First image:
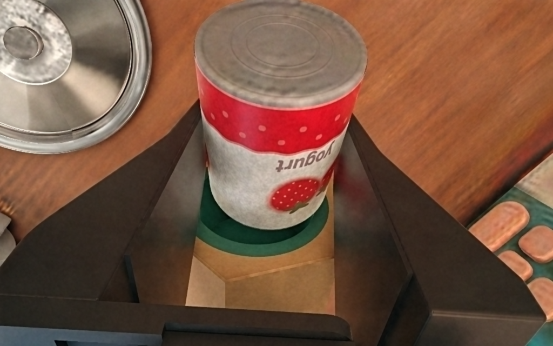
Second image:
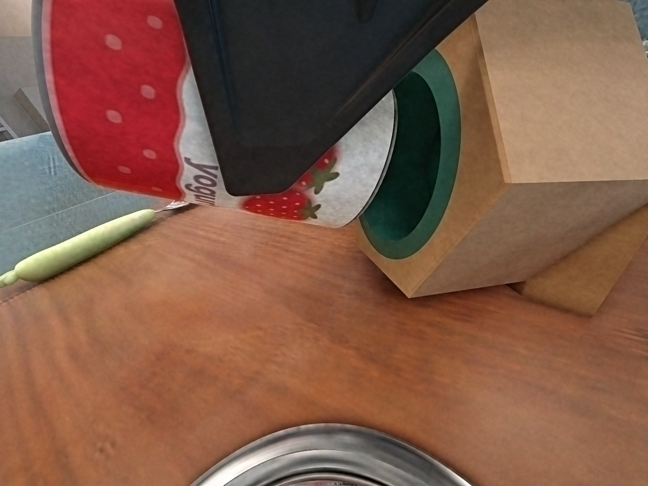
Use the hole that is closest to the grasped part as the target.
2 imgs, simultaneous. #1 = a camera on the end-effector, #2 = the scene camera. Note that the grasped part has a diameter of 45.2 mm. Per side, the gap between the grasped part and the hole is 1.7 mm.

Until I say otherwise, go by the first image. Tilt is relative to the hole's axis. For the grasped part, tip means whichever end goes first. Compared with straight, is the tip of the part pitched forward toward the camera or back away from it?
The tip is pitched back away from the camera.
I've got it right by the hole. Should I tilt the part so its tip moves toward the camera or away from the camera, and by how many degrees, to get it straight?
Tip toward the camera, 16°
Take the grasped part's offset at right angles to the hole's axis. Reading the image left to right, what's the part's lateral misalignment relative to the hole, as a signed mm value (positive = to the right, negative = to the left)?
+4.6 mm
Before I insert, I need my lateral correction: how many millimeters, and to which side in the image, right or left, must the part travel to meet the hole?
4.6 mm, left
